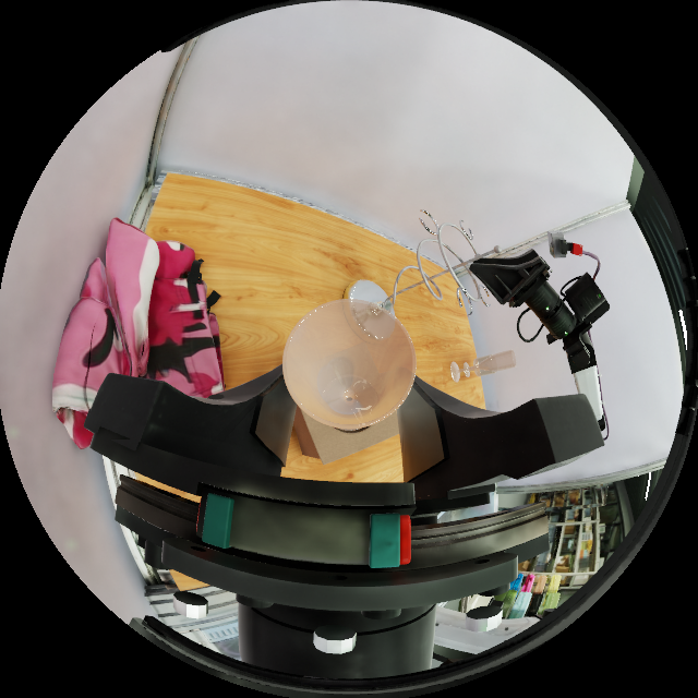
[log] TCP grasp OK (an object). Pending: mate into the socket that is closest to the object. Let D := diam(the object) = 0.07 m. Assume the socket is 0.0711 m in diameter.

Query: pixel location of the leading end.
(349, 402)

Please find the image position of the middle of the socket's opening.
(351, 404)

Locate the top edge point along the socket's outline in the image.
(351, 376)

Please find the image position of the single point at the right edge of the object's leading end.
(377, 402)

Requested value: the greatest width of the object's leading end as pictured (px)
57

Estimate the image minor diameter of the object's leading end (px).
56

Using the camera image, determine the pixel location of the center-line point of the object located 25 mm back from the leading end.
(349, 400)

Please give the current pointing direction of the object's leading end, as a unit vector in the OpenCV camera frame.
[0.00, 0.30, 0.96]

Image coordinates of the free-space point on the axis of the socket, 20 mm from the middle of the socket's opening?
(351, 403)

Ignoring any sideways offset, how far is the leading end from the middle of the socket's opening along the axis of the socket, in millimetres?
Unclear from nearly end-on: about 0 to 20 mm. A side view would help.

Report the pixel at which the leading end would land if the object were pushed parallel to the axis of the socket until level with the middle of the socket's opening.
(349, 402)

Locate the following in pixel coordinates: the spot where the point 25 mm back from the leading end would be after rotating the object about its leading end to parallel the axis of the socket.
(349, 400)

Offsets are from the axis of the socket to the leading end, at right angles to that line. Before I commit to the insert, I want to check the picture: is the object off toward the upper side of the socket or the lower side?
It's off toward the upper side in the picture.
